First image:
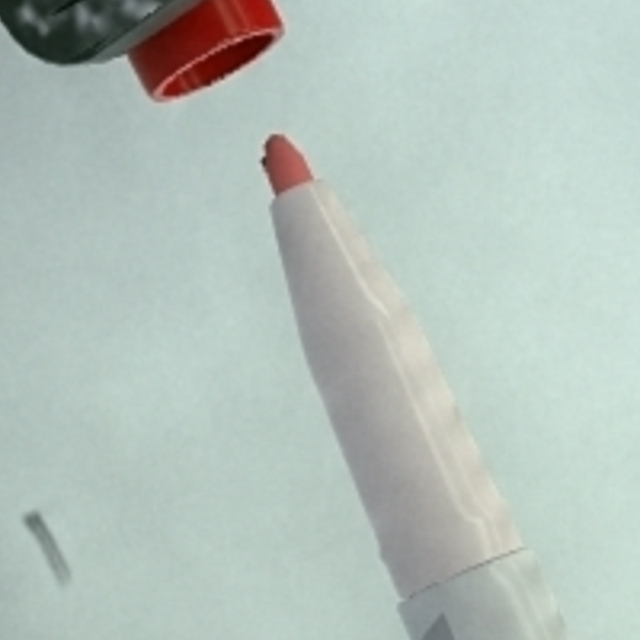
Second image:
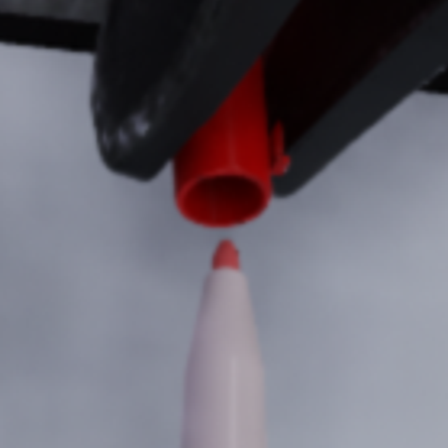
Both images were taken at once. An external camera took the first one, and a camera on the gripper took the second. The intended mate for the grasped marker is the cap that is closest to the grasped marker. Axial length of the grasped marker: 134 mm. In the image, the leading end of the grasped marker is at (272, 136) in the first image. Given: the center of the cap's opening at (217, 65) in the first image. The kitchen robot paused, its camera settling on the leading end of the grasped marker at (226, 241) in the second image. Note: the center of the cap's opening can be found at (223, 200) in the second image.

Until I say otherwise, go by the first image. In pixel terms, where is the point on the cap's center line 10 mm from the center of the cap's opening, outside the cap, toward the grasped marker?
(283, 194)

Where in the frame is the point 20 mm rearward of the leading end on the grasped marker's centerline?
(388, 404)

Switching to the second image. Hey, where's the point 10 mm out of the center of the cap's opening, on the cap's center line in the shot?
(229, 283)

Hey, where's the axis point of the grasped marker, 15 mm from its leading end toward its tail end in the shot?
(224, 375)

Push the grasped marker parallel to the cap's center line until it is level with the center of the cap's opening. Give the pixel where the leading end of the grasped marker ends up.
(222, 187)

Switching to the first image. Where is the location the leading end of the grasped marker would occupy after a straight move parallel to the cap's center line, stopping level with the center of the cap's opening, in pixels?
(229, 52)

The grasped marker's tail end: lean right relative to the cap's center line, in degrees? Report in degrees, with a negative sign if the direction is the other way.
-4

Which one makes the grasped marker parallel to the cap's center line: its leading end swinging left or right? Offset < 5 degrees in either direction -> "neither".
neither

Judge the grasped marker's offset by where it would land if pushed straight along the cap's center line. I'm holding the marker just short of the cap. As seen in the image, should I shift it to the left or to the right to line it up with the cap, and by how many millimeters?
To the left, 1.1 mm

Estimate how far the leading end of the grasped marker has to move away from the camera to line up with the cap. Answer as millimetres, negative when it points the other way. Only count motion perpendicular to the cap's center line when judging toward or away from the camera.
2.0

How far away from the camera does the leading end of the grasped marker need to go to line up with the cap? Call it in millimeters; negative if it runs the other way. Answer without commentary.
2.0
